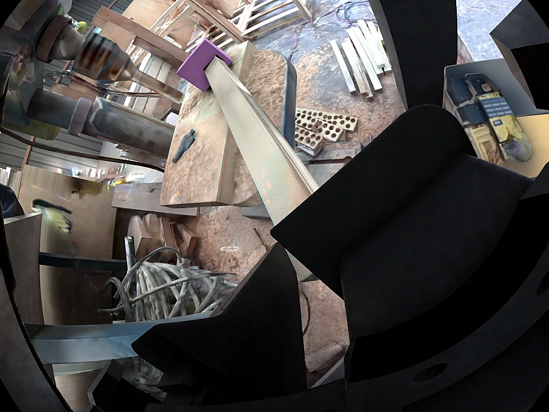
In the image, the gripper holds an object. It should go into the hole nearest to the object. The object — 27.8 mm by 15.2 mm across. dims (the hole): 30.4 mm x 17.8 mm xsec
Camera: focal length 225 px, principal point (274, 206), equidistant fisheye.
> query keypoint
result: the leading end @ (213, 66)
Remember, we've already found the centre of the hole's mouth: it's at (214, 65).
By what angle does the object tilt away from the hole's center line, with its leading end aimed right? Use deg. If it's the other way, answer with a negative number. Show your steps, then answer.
Leading end at (213, 66)
50 mm back along its center line: (219, 75)
If it were straight, that would be at (214, 76)
The difference has a component of 4.8 px right
At about 0.81 px/mm, that's 4.8 / 0.81 = 5.9 mm
Its back end leans asin(5.9 / 50) = 7° that way, so its leading end points left
Answer: -7
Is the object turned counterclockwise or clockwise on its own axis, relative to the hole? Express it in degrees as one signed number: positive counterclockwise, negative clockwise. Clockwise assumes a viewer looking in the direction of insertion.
7
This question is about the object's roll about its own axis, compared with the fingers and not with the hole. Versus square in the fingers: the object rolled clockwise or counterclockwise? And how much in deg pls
Counterclockwise, 7°
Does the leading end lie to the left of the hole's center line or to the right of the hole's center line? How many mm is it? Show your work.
Leading end at (213, 66), hole at (214, 65)
Gap along the axis ≈ 3.0 mm
Pushed straight in, it lands at (213, 65)
Its miss has a component of 0.3 px left
Scale that way ≈ 0.7 px/mm
Offset = 0.3 / 0.7 = 0.4 mm
Answer: Left, 0.4 mm
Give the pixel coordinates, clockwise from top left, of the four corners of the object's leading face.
(215, 56), (223, 61), (212, 76), (204, 71)
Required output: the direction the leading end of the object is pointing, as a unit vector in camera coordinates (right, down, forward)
[-0.37, -0.74, 0.56]
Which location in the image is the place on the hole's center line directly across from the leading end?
(214, 66)
